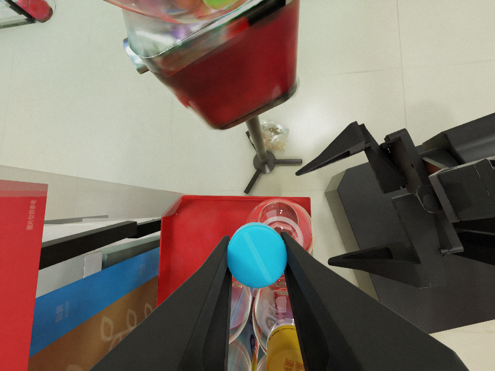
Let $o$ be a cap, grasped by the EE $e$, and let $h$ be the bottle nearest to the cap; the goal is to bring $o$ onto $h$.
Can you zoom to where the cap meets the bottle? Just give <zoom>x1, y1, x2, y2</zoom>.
<zoom>190, 190, 320, 320</zoom>
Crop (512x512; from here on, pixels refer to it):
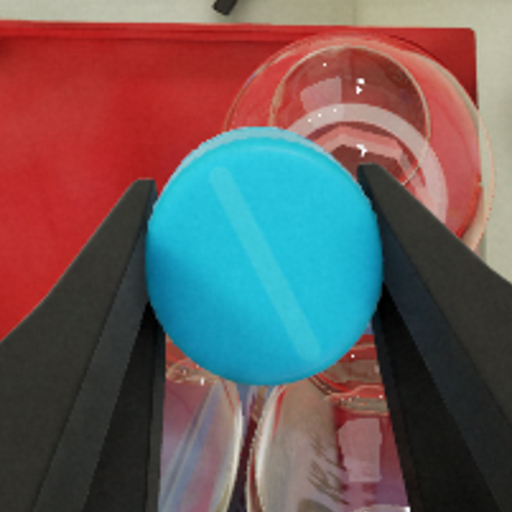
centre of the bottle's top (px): [353, 216]
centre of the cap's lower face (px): [259, 230]
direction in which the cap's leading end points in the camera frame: [0.02, 0.14, 0.99]
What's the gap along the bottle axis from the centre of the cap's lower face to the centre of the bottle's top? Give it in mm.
Can't tell exactly from nearly end-on: about 3 to 16 mm. A side view would help.
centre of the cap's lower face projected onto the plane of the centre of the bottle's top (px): [264, 221]
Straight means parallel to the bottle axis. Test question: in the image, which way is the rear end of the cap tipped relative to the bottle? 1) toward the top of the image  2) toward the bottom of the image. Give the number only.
1
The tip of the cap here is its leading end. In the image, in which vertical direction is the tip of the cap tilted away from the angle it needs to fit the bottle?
Down
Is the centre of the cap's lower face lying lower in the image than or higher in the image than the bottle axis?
lower
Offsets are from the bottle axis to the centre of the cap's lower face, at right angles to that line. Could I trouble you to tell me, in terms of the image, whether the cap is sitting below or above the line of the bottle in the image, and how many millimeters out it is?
Below, 1.2 mm
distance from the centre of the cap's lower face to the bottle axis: 13.4 mm
